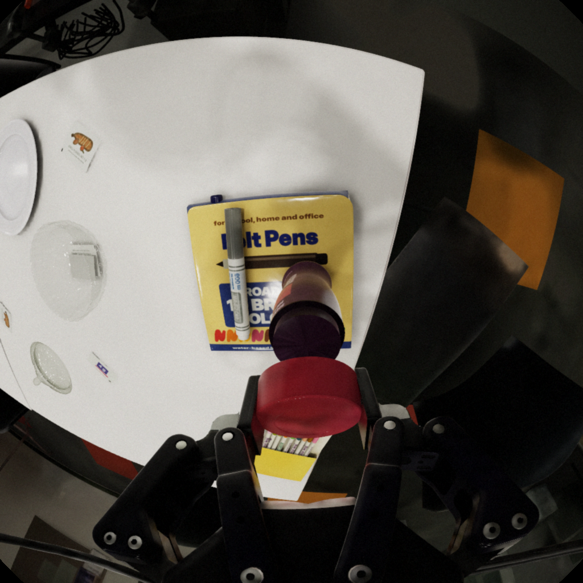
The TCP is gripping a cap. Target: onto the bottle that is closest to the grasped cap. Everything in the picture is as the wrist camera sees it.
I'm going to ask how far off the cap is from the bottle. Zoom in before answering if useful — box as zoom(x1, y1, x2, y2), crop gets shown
zoom(210, 290, 410, 490)
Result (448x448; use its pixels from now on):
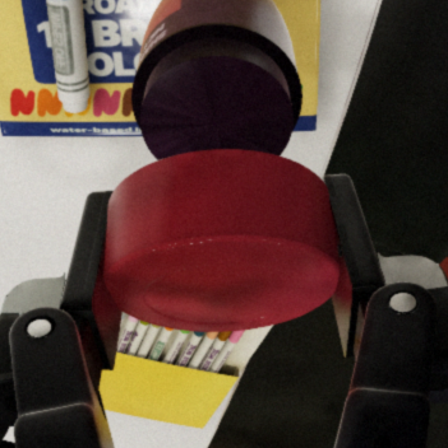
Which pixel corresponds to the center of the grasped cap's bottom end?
[219, 213]
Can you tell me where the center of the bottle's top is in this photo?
[216, 124]
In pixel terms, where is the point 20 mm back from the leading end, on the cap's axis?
[222, 294]
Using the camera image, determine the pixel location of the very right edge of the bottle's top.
[294, 123]
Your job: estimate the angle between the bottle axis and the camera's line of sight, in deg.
33 degrees
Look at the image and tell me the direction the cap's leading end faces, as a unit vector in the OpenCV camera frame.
[0.00, -0.64, 0.77]
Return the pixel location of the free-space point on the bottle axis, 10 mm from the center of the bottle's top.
[216, 145]
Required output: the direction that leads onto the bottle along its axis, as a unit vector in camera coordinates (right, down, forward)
[0.05, -0.37, 0.93]
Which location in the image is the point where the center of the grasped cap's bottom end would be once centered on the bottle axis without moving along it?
[216, 212]
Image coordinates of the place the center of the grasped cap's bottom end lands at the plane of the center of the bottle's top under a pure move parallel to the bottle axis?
[219, 124]
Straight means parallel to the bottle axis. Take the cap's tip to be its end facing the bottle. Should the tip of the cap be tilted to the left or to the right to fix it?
The tip should be tilted to the right.
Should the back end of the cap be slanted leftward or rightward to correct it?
It should be slanted leftward.
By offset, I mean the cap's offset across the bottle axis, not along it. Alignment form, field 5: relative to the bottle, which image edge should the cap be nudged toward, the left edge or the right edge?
Left edge
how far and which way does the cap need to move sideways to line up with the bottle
0.8 mm left
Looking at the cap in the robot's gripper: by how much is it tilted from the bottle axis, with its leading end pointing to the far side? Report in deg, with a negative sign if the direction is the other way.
-18
